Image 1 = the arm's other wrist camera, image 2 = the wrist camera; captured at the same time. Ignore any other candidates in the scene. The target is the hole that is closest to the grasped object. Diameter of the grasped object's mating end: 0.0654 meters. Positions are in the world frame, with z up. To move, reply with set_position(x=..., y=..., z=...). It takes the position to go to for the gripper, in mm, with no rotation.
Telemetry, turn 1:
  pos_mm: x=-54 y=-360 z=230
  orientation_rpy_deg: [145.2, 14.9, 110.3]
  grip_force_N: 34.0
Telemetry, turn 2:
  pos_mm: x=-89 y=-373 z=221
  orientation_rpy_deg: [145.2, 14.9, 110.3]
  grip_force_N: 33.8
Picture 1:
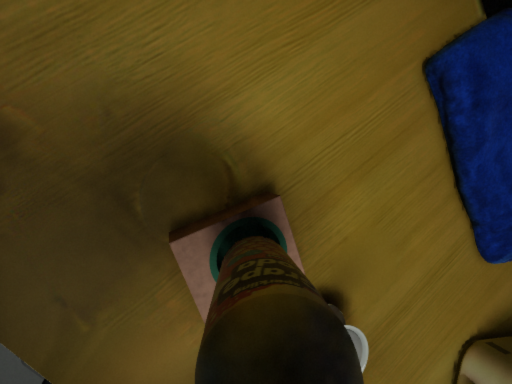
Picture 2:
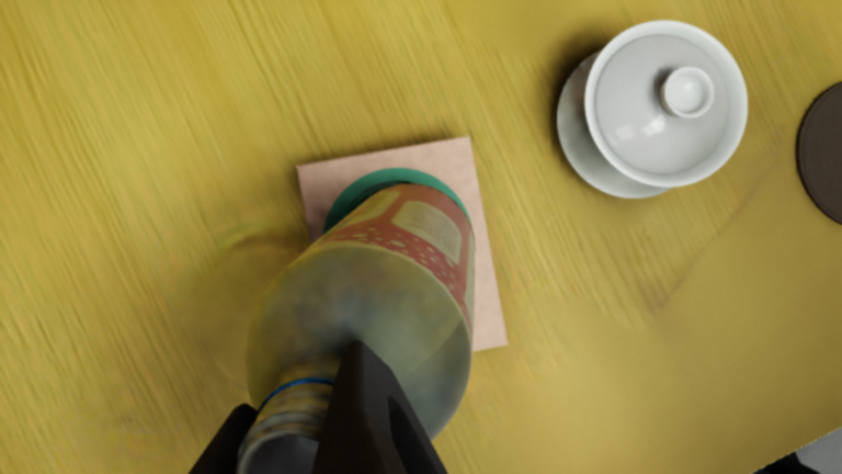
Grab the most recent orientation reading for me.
[145.2, 14.9, 110.3]
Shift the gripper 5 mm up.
set_position(x=-89, y=-373, z=226)
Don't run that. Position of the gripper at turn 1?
x=-54 y=-360 z=230
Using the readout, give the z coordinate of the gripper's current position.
221
